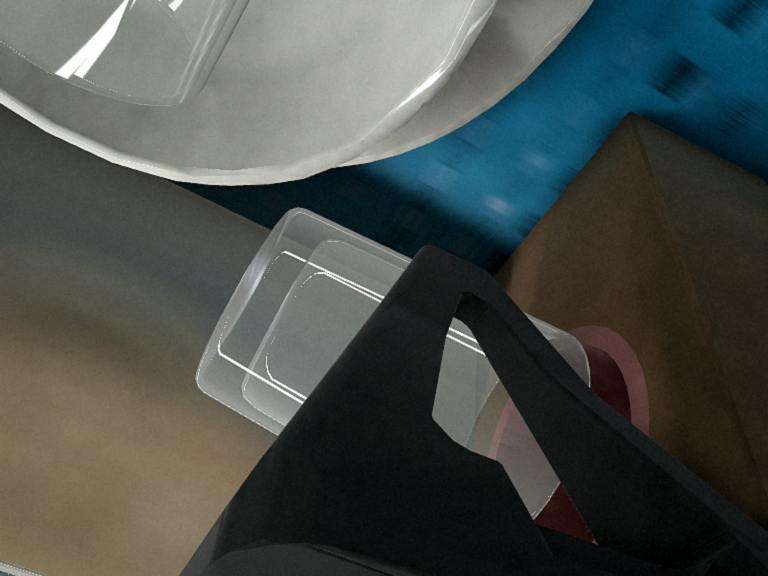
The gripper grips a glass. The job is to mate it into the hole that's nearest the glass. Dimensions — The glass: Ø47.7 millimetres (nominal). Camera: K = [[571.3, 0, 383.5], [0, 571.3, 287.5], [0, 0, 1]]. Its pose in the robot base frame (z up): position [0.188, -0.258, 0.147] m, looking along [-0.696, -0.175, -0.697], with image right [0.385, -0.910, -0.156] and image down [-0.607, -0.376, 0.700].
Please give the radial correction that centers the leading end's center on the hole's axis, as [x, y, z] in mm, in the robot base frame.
[-1.1, 0.0, 0.0]
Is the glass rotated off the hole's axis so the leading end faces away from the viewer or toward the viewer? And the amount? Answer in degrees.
1° toward
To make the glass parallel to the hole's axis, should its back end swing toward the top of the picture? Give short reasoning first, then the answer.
Leading end at (515, 435)
50 mm back along its center line: (302, 322)
If it were straight, that would be at (290, 349)
The difference has a component of 29.2 px toward the top of the picture
At about 5.16 px/mm, that's 29.2 / 5.16 = 5.7 mm
Its back end leans asin(5.7 / 50) = 7° that way, so its leading end points toward the bottom of the picture
Answer: no
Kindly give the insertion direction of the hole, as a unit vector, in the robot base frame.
[0.00, -1.00, 0.00]
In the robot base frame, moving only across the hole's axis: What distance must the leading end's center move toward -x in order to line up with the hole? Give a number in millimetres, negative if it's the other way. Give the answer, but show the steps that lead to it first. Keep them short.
Move toward the bottom of the picture ≈ 0.6 mm, along [-0.58, 0.00, 0.81]
Move away from the viewer ≈ 0.9 mm, along [-0.81, 0.00, -0.58]
x: 0.6 × -0.58 + 0.9 × -0.81 = -1.1 mm
Answer: 1.1
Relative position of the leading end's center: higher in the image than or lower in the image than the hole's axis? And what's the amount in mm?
0.6 mm higher
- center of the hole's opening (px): (550, 451)
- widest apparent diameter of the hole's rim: 237 px
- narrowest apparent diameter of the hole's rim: 128 px
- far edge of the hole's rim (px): (502, 432)
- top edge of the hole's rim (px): (584, 344)
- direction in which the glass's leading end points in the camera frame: [0.87, 0.48, 0.13]
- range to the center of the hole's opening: 13.2 cm
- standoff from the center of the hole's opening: 9.4 mm
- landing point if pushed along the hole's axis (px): (553, 449)
